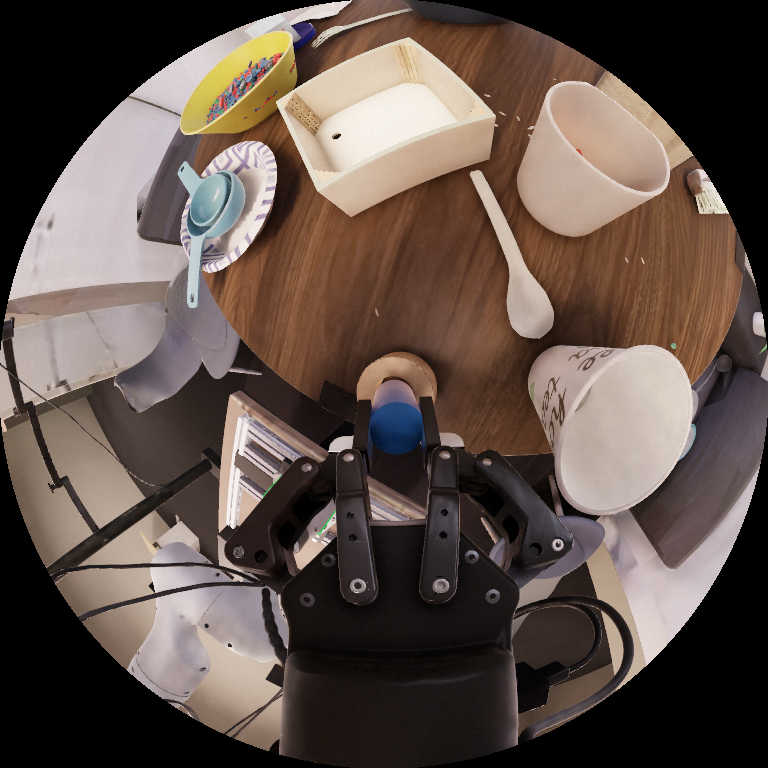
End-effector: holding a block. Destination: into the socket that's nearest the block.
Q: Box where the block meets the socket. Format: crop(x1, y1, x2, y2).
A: crop(320, 330, 460, 470)
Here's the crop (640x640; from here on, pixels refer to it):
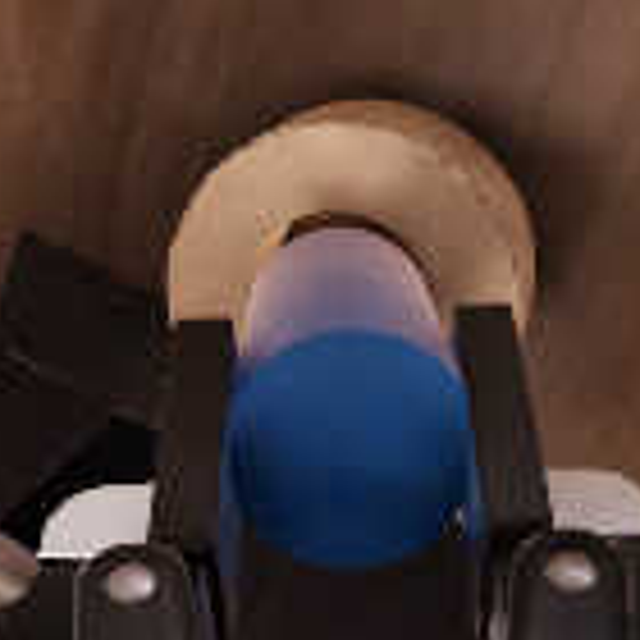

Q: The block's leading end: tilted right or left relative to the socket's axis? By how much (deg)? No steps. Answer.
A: left, 15°

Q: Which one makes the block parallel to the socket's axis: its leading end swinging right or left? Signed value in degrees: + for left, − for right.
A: -15

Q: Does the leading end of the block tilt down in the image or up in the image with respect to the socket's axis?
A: down

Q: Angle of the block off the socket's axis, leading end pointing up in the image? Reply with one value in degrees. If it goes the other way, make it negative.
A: -3
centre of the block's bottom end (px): (339, 317)
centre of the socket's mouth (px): (338, 305)
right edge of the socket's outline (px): (433, 313)
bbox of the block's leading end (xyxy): [247, 227, 430, 403]
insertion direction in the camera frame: [0.27, -0.25, 0.93]
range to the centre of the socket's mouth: 20.2 cm
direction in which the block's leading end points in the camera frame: [0.01, -0.21, 0.98]
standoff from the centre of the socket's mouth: 6.4 mm
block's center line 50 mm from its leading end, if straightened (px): (245, 441)
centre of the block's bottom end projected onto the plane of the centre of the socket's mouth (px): (348, 305)
